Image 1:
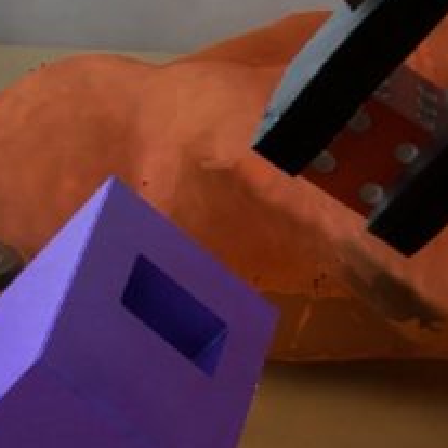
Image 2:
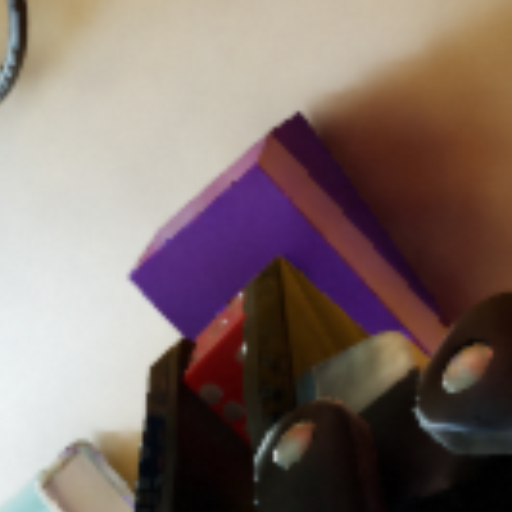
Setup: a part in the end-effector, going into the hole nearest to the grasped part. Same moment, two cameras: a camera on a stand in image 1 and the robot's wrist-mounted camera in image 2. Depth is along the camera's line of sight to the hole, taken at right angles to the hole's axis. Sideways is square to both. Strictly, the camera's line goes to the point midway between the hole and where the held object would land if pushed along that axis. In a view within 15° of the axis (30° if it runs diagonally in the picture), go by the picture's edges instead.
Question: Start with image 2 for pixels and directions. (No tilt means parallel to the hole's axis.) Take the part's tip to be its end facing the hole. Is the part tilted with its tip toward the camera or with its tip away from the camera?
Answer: It's tilted 4° with its tip toward the camera.

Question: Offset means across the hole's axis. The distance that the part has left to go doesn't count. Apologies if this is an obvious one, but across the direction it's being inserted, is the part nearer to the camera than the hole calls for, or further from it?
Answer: nearer

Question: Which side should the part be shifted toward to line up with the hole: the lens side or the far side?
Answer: the far side

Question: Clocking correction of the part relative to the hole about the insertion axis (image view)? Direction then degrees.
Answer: CW 7 deg

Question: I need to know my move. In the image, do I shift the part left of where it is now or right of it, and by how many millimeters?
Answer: Right of it, 2.1 mm

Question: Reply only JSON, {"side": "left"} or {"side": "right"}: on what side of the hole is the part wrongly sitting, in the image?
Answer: {"side": "left"}

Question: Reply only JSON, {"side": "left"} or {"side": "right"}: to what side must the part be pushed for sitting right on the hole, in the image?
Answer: {"side": "right"}
